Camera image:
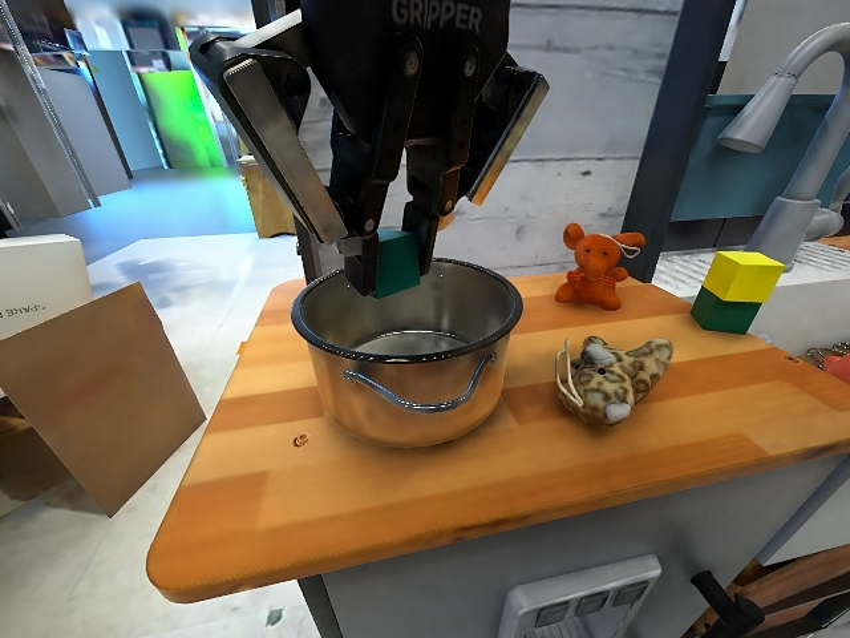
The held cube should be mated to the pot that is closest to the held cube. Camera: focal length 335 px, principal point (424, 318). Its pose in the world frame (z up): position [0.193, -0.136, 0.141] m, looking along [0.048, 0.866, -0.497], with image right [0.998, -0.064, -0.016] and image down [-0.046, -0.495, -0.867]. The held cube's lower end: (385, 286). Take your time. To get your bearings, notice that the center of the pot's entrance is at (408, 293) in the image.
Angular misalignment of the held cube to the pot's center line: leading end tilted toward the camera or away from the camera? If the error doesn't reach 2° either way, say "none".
toward
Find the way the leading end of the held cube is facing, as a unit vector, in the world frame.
[0.06, -0.08, -0.99]
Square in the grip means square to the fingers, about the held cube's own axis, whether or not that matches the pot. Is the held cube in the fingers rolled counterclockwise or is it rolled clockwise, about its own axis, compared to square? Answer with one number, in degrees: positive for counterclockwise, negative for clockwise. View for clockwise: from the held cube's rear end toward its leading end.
0
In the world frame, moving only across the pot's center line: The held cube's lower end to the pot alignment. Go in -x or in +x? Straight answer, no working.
+x
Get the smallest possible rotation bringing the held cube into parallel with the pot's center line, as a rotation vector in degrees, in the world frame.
[4, 4, 0]
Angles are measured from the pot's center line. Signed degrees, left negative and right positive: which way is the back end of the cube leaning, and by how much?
-4°
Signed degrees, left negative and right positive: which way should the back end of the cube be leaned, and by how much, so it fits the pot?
+4°
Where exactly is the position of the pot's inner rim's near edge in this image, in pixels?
(415, 353)
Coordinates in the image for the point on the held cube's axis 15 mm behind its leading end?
(382, 260)
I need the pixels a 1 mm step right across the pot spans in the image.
1.7
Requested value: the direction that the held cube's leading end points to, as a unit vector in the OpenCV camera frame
[0.09, 0.90, 0.43]
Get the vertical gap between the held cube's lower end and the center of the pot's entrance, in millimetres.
4.1 mm
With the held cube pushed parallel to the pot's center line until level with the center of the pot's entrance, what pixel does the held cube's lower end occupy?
(386, 292)
